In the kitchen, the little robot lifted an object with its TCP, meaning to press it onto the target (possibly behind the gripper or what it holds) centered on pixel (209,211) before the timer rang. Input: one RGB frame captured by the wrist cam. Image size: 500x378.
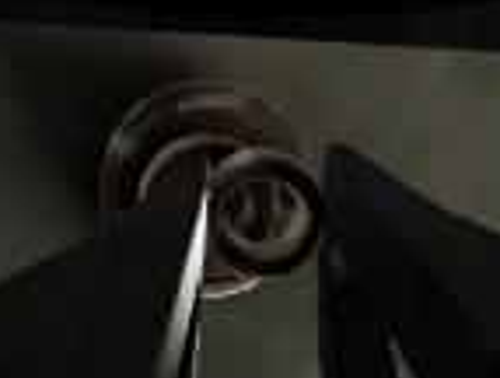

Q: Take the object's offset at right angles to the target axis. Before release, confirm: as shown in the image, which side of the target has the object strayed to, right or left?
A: Right
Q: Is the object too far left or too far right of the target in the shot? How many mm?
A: Right, 6.7 mm
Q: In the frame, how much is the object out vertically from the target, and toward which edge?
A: 1.0 mm, toward the top edge
